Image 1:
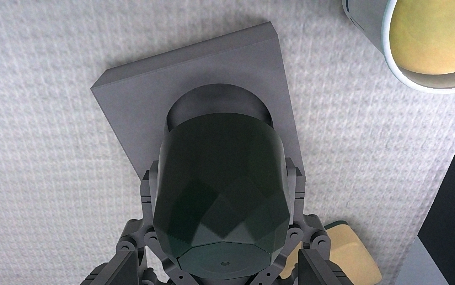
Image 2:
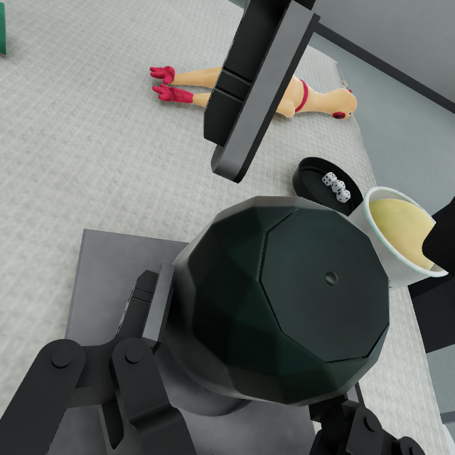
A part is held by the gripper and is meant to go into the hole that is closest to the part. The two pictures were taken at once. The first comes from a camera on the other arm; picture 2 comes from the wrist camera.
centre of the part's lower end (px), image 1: (222, 157)
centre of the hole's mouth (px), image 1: (219, 134)
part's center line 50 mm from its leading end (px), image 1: (223, 232)
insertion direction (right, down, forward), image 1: [-0.01, -0.54, 0.84]
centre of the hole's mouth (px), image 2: (211, 333)
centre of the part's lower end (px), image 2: (240, 306)
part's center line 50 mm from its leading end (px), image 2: (299, 287)
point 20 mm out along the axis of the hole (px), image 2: (225, 319)
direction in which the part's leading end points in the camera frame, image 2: [-0.36, 0.34, 0.87]
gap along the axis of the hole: 31.7 mm
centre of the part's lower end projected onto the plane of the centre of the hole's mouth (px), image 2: (215, 328)
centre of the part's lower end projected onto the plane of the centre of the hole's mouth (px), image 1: (222, 131)

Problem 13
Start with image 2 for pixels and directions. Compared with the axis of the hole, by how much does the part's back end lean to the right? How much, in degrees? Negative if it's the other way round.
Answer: -2

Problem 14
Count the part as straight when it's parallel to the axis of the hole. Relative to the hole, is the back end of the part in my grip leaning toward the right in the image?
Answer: No

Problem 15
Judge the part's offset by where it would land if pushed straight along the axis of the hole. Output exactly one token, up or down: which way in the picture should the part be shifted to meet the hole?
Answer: down

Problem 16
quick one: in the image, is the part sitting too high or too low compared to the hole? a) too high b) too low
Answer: a

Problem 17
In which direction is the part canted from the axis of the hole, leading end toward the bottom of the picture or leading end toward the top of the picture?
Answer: up

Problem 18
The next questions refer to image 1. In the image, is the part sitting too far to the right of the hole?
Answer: Yes

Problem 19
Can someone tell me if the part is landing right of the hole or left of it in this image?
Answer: It's landing right of it.
